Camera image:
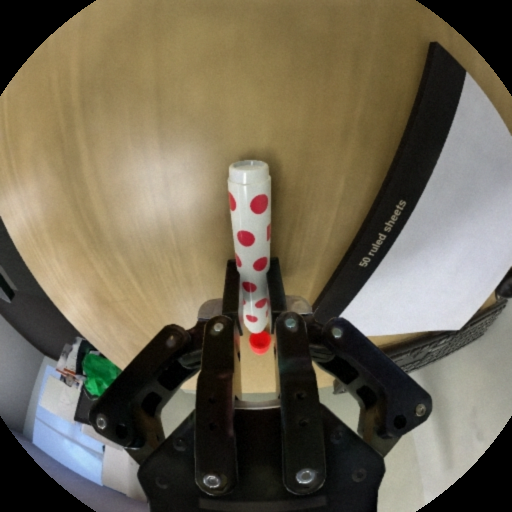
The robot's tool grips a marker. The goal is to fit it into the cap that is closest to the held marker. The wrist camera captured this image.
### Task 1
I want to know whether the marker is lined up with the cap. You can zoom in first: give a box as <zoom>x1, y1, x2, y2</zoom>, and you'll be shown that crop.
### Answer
<zoom>210, 280, 310, 380</zoom>
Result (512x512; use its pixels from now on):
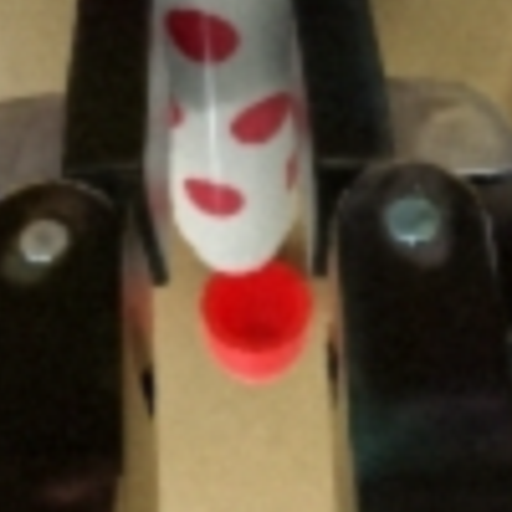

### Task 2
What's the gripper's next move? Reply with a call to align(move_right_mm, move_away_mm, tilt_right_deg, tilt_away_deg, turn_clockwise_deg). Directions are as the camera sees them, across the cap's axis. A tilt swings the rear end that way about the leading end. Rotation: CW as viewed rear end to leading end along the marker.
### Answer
align(2.5, -1.8, 0, 0, 0)

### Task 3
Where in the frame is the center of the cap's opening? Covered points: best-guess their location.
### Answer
[256, 303]

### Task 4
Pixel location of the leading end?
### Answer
[238, 260]

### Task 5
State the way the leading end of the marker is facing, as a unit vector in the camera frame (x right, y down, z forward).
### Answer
[0.03, 0.76, 0.65]

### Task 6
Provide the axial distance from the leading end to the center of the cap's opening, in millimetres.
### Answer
11.4

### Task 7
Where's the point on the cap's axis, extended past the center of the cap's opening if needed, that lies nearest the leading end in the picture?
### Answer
[255, 269]

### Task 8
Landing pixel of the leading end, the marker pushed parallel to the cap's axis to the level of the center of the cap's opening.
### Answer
[240, 294]
